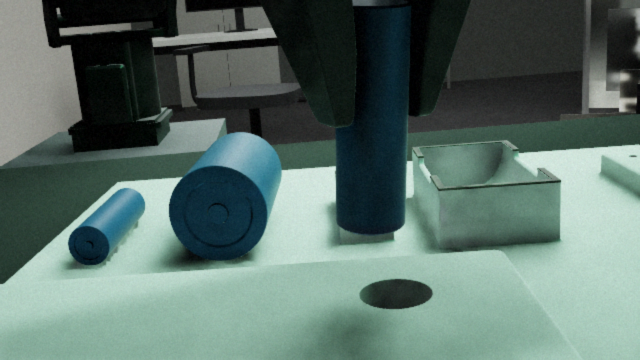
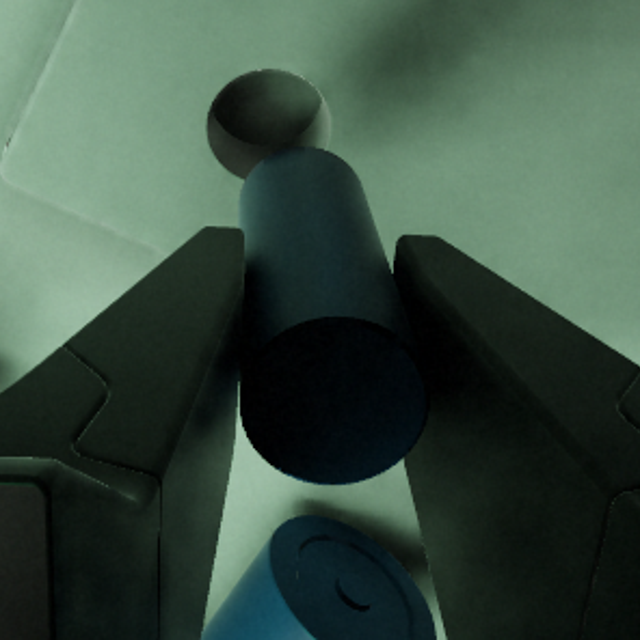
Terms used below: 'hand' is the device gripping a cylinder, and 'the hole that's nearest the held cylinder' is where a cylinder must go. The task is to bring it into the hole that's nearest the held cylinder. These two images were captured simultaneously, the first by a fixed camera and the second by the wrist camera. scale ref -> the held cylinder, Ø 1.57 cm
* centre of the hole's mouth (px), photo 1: (395, 293)
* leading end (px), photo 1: (370, 222)
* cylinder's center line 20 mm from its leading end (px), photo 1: (371, 138)
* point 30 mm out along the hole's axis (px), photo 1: (389, 167)
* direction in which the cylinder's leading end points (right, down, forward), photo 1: [0.02, 0.94, 0.34]
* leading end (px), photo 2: (301, 205)
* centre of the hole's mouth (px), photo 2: (268, 128)
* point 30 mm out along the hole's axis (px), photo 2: (277, 227)
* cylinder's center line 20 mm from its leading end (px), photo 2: (312, 268)
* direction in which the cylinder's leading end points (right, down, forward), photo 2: [-0.01, -0.31, 0.95]
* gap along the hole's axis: 17.1 mm
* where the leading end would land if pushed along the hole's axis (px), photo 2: (294, 151)
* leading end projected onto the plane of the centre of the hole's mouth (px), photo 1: (374, 291)
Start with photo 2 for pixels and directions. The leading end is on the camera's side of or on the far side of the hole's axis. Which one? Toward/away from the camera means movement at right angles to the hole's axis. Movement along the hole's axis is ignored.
far side
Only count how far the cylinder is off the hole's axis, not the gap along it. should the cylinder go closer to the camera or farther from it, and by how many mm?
closer to the camera, 3.9 mm
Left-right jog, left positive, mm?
3.1 mm
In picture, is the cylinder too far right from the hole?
Yes
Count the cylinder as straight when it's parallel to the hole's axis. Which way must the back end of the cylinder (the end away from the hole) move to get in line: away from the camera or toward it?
Away from the camera
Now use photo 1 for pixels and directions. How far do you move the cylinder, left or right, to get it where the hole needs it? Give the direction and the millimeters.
4.9 mm right
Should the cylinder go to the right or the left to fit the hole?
It should go to the right.
